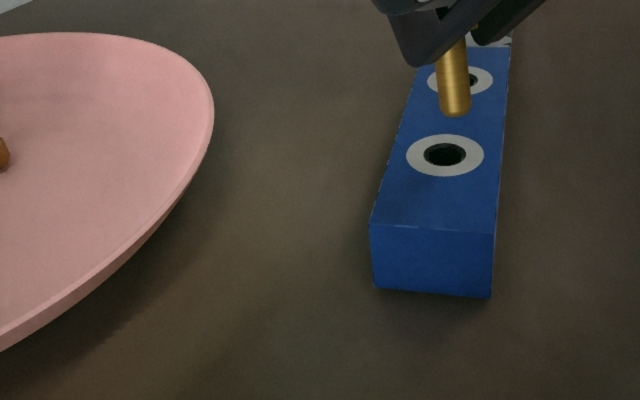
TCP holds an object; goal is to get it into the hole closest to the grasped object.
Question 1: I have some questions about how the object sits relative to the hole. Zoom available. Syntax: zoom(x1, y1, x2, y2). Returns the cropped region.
zoom(380, 0, 600, 220)
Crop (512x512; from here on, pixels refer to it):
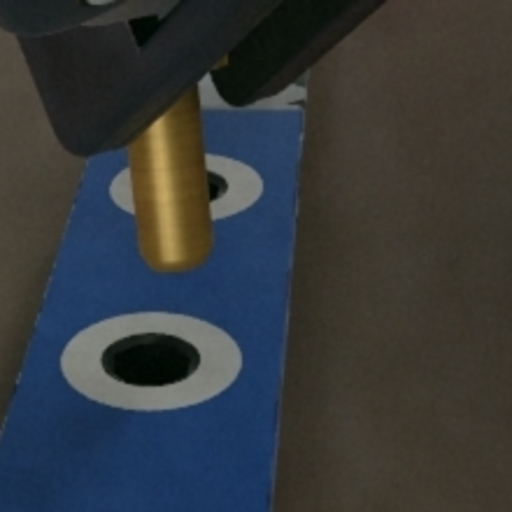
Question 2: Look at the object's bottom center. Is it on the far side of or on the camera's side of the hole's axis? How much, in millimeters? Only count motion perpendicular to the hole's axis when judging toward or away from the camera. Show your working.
Bottom at (178, 264), hole at (149, 359)
Gap along the axis ≈ 15.2 mm
Pushed straight in, it lands at (176, 378)
Its miss has a component of 19.5 px towards the camera
Scale that way ≈ 4.76 px/mm
Offset = 19.5 / 4.76 = 4.1 mm
So: camera's side, 4.1 mm
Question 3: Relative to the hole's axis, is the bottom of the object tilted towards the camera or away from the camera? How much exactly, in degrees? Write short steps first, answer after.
Bottom at (178, 264)
10 mm back along its center line: (168, 176)
If it were straight, that would be at (179, 181)
The difference has a component of 7.8 px away from the camera
At about 4.32 px/mm, that's 7.8 / 4.32 = 1.8 mm
Its back end leans asin(1.8 / 10) = 10° that way, so its bottom points towards the camera
So: towards, 10°
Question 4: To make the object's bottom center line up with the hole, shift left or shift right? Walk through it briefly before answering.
Bottom at (178, 264), hole at (149, 359)
Gap along the axis ≈ 15.2 mm
Pushed straight in, it lands at (176, 378)
Its miss has a component of 27.0 px right
Scale that way ≈ 8.7 px/mm
Offset = 27.0 / 8.7 = 3.1 mm
So: left
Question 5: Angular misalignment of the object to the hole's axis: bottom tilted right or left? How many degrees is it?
right, 6°
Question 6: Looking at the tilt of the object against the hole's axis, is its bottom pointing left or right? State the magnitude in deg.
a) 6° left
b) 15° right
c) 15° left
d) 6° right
d
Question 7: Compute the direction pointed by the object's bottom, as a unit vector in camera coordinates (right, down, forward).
[0.19, 0.89, 0.42]
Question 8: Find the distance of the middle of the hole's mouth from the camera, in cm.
18.3 cm
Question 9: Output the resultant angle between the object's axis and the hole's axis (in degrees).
12°
